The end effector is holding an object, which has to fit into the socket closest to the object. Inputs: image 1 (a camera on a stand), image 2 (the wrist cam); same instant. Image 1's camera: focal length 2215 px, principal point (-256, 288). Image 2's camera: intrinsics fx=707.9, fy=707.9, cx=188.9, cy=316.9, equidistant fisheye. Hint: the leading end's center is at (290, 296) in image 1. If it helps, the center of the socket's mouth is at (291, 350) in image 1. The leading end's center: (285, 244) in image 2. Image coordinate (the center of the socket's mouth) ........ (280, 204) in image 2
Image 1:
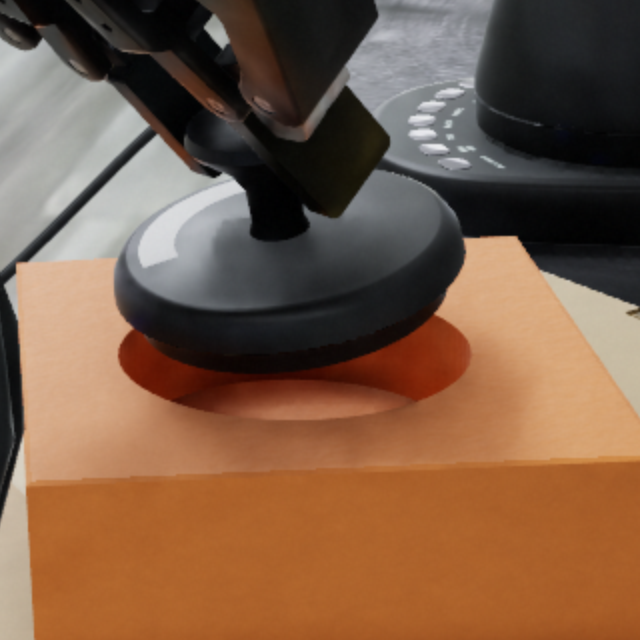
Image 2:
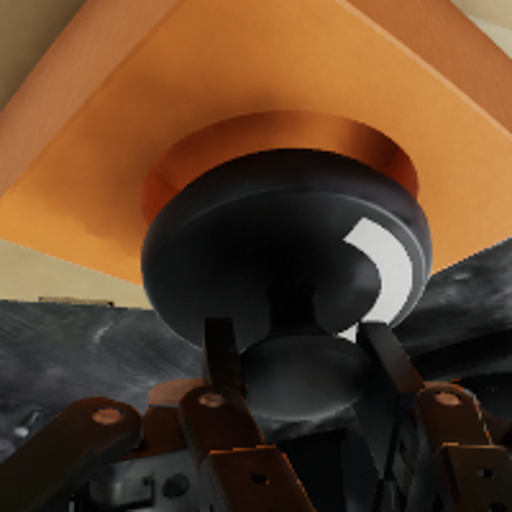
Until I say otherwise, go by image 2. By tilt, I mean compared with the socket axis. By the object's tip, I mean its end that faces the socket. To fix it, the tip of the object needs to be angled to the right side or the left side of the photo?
It needs to be angled to the right side.
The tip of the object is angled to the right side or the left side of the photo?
It is angled to the left side.
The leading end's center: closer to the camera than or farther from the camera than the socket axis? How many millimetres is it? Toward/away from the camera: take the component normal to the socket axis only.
0.6 mm farther
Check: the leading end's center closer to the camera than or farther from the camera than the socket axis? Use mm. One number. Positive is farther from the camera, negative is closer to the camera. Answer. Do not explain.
0.6
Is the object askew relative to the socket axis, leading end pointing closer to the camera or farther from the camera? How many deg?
9.9 degrees farther
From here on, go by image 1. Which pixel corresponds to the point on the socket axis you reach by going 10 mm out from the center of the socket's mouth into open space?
(291, 308)
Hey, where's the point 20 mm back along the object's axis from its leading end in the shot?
(277, 216)
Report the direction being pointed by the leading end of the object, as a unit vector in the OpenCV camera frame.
[0.24, 0.88, 0.41]
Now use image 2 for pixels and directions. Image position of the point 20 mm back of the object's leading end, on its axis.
(292, 304)
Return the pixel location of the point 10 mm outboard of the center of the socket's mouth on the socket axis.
(282, 235)
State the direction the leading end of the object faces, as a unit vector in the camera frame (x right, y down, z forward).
[0.00, -0.81, 0.59]
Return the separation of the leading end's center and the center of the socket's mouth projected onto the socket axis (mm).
12.4
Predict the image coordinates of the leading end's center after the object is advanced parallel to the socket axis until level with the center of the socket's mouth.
(282, 205)
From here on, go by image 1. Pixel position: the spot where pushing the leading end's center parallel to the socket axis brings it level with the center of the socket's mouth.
(291, 348)
